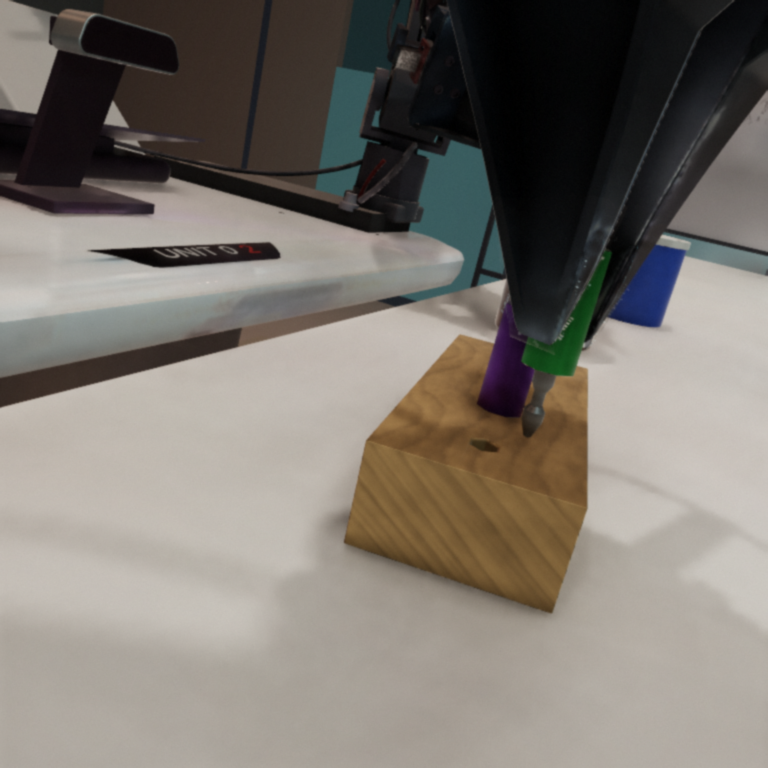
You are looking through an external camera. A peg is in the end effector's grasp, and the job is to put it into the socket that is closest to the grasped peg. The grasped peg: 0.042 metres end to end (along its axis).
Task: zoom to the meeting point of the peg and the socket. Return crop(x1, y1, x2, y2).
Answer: crop(420, 330, 570, 480)
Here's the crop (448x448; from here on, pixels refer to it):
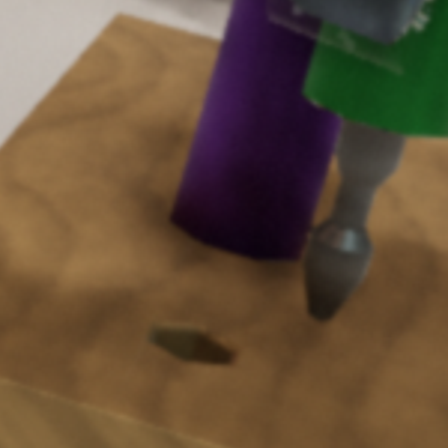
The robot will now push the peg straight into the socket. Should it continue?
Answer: No. Move the peg 8.0 mm to the left and 5.3 mm toward the viewer. Then slide it straight in.
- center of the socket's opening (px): [193, 343]
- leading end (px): [318, 318]
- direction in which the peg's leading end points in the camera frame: [-0.21, 0.93, 0.30]
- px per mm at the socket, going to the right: 14.2
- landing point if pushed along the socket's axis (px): [309, 349]
